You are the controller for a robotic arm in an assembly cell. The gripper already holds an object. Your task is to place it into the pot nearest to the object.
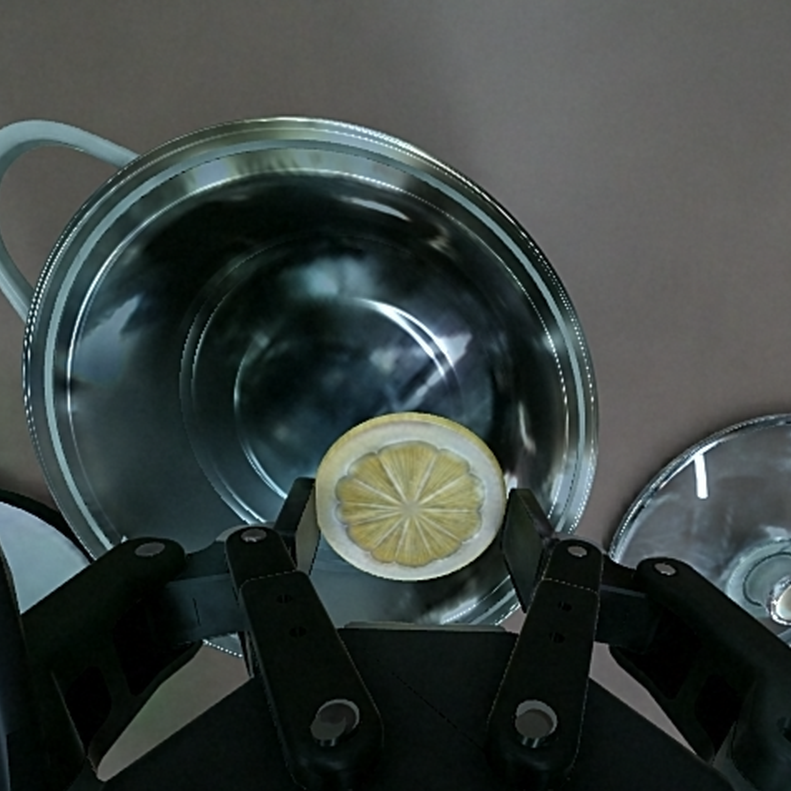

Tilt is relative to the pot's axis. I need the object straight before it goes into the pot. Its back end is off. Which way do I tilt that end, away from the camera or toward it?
Toward the camera.
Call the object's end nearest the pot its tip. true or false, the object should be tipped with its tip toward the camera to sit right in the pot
false
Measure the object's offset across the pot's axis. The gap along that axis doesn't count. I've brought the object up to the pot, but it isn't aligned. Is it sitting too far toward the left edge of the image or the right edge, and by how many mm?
The right edge, 31.8 mm
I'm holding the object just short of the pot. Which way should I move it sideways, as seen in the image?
Left.
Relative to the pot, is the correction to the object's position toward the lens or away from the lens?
Away from the lens
